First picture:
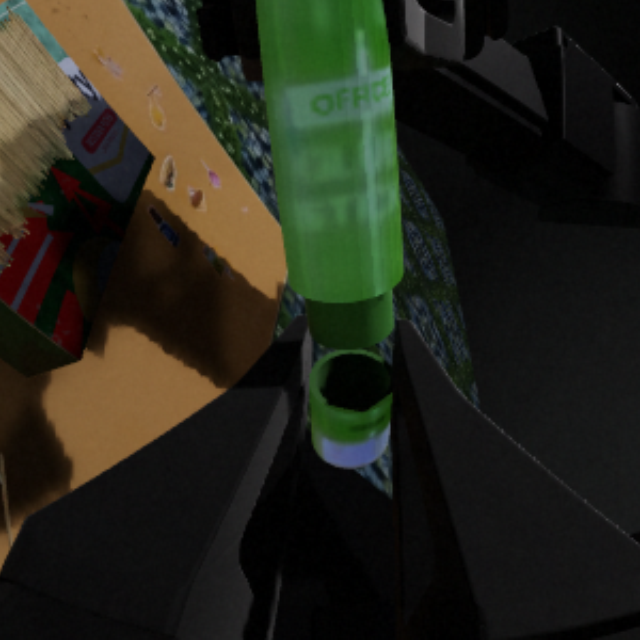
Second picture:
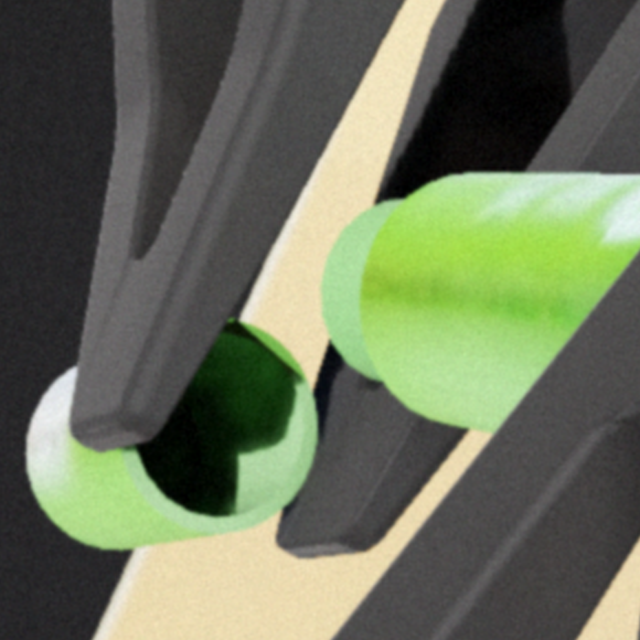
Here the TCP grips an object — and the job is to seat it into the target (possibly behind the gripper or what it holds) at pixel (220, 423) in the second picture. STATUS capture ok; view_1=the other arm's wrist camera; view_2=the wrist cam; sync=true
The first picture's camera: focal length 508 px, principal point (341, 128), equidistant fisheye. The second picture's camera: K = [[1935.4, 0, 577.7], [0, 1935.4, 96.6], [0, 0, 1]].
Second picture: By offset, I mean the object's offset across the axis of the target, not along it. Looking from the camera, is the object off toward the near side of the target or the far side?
Far side
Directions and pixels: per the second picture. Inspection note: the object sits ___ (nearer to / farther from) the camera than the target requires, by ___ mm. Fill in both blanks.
Farther from, 6 mm
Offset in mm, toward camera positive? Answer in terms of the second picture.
-6 mm
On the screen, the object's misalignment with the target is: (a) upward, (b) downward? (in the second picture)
(a) upward
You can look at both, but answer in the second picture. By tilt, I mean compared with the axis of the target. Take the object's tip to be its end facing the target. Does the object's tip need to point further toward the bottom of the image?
Yes
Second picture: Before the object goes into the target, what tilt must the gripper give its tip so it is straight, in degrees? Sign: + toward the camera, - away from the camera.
+3°
